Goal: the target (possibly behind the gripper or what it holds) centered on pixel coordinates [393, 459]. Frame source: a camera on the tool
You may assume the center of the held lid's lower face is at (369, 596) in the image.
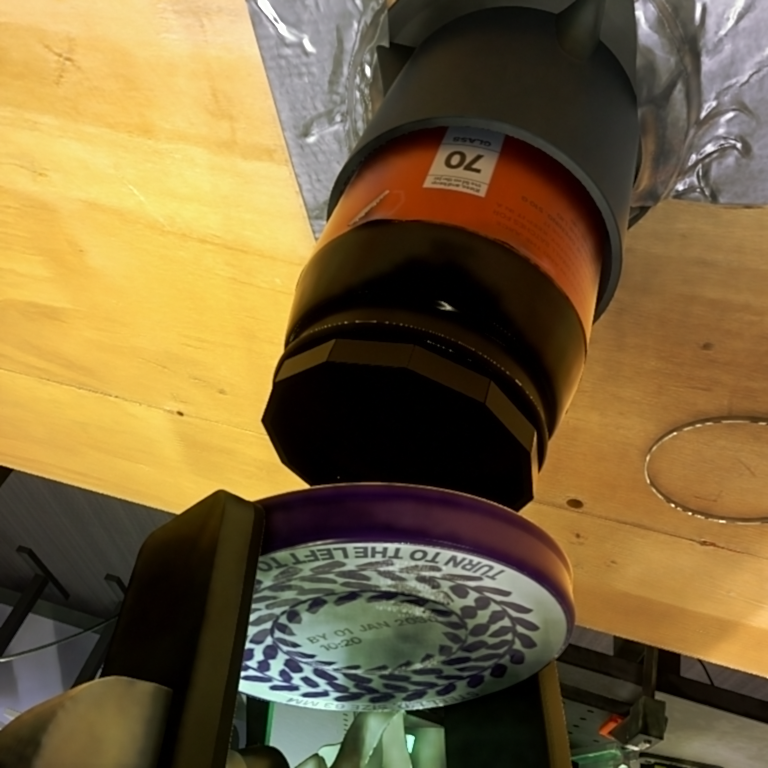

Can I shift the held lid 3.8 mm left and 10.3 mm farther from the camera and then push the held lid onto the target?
No. Tilt the held lid's back end 17° left and 6° farther from the camera, pivoting on its leading end. Then make that move, and push it straight on.

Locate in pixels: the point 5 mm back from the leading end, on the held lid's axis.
(369, 624)

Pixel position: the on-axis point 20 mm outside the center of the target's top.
(364, 542)

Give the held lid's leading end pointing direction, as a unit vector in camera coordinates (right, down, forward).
[-0.01, -0.73, 0.68]

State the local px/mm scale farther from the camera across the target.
2.6

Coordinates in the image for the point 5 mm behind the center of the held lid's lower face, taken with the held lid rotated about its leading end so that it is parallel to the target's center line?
(360, 624)

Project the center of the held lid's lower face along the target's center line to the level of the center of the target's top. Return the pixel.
(420, 438)

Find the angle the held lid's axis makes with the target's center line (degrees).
18°
